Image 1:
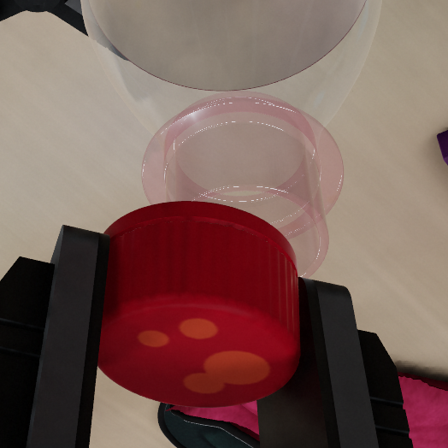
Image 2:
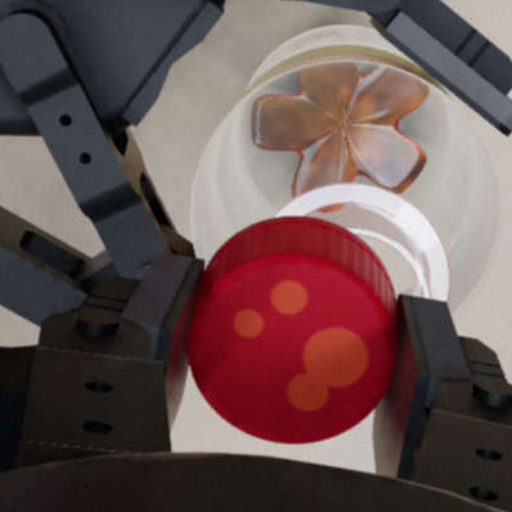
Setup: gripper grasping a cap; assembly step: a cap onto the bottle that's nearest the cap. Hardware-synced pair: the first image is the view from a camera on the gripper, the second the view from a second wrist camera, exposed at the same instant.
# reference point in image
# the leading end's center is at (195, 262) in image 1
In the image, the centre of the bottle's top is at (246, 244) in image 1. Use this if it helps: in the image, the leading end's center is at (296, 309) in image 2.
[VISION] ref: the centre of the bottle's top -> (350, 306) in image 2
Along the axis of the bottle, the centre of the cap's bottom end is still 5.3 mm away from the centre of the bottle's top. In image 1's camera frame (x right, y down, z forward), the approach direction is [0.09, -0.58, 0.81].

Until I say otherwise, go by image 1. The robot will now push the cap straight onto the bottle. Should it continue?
No. Tilt the cap's back end 7° nearer to the camera, pivoting on its leading end. Move the cap 7.6 mm to the right and 2.0 mm further from the camera. Then guide it straight on.
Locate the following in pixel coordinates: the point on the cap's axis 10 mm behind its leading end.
(192, 322)
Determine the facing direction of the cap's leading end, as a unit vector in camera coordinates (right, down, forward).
[0.11, -0.67, 0.73]
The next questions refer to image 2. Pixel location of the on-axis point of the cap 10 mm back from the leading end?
(292, 337)
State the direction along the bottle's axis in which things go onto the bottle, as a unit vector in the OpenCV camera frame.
[0.04, -0.20, 0.98]
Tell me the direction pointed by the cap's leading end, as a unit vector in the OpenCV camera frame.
[0.05, -0.32, 0.95]
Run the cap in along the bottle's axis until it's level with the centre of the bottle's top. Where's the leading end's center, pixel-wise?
(298, 300)
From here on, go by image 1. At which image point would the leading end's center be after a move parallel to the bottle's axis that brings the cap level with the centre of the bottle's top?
(195, 235)
